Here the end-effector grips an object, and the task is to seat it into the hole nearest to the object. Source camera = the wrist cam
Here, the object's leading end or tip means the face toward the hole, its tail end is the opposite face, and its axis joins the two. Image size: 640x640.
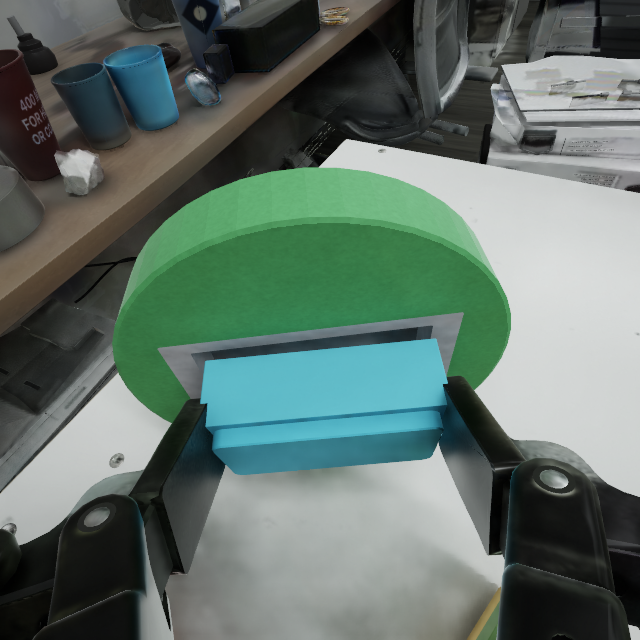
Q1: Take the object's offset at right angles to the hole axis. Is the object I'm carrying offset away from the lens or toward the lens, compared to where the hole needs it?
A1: It's offset toward the lens.
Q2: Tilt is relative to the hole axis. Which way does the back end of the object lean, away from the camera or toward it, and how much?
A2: Away from the camera, 5 degrees.
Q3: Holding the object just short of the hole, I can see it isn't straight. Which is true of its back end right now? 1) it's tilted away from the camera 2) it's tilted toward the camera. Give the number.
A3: 1
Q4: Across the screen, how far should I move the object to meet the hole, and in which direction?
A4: 2 mm to the left
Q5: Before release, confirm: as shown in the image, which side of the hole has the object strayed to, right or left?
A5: Right
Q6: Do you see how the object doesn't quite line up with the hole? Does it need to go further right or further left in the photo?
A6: It needs to go further left.
